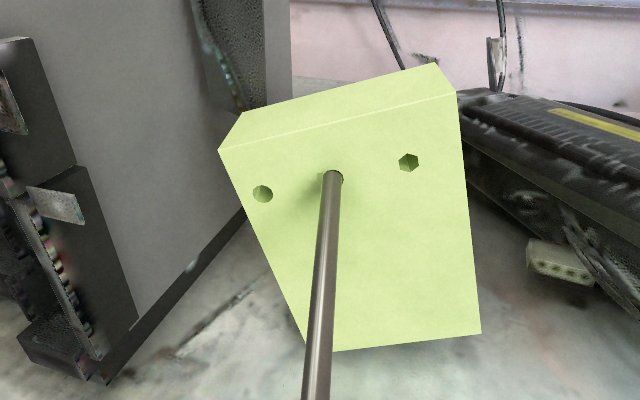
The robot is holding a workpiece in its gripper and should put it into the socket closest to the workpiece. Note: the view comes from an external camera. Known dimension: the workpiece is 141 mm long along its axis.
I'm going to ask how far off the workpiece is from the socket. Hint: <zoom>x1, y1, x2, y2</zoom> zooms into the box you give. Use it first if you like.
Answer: <zoom>260, 120, 410, 270</zoom>
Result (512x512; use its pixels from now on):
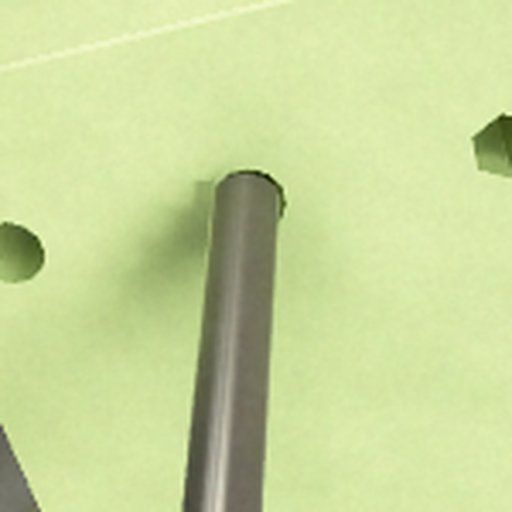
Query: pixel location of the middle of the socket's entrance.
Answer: (248, 202)
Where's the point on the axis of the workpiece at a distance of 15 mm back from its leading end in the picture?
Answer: (234, 344)
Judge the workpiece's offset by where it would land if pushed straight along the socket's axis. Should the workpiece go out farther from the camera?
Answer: Yes
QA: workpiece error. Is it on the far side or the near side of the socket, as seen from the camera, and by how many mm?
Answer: Near side, 1.7 mm
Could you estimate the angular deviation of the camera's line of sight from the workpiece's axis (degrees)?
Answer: 48
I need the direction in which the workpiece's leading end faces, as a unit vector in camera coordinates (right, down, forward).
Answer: [0.08, -0.77, 0.63]
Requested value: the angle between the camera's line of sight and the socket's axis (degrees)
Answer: 30
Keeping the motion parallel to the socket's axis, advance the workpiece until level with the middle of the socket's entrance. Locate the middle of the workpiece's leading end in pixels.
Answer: (247, 184)
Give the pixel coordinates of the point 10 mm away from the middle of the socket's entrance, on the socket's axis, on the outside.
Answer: (243, 265)
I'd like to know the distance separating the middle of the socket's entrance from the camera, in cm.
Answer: 11.4 cm
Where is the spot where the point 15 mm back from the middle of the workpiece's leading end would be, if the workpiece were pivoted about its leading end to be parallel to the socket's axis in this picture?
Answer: (237, 297)
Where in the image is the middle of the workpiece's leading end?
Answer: (246, 197)
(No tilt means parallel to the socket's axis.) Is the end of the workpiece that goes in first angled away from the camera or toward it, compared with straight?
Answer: toward
